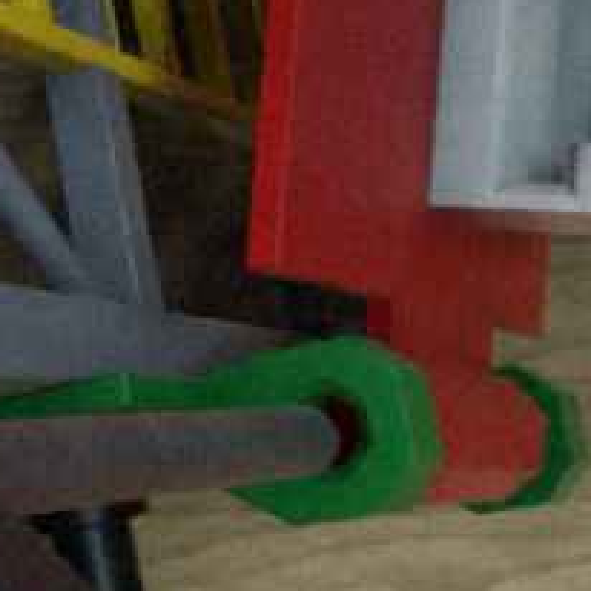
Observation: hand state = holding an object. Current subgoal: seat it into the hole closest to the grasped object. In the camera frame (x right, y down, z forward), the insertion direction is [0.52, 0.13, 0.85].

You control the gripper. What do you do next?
Tilt the object's back end 3° up in the image, pivoting on its leading end. Shift the object 0.6 mm up in the image and 1.8 mm away from the camera. Then guide it straight in.
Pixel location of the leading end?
[327, 437]
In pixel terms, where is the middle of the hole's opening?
[319, 430]
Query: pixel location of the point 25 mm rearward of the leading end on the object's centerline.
[221, 448]
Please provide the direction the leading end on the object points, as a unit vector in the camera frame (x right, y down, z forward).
[0.52, 0.08, 0.85]
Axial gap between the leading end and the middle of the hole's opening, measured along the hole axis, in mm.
3.0 mm
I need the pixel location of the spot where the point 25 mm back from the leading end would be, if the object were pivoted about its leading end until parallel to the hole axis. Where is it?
[223, 433]
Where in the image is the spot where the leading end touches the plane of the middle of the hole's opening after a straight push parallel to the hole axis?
[338, 438]
